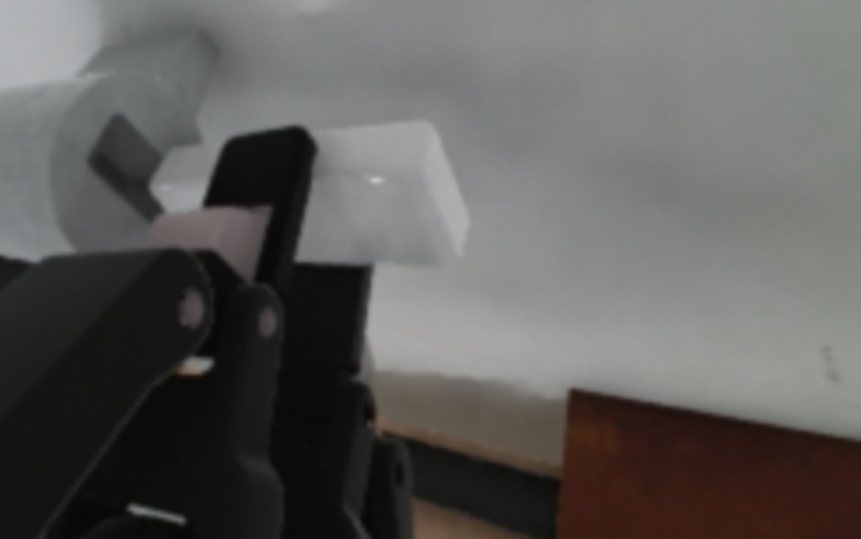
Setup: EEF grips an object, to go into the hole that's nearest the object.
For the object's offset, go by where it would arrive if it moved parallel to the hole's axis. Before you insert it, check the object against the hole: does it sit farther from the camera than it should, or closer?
Farther
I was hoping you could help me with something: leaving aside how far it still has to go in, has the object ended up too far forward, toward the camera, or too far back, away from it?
back
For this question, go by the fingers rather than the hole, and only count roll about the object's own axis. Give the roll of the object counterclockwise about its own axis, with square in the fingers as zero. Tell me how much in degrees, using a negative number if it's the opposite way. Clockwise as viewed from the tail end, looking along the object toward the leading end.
-9
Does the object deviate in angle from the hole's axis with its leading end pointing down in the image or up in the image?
Down
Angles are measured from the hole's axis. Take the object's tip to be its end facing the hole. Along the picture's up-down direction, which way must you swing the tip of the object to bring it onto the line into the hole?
Upward
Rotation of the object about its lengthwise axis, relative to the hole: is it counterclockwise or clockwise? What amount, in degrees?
9° clockwise
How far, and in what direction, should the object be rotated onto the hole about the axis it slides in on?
9 degrees counterclockwise
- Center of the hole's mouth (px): (139, 172)
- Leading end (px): (185, 204)
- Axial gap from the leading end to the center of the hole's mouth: 3.3 mm
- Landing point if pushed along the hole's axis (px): (176, 203)
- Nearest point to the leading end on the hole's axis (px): (148, 172)
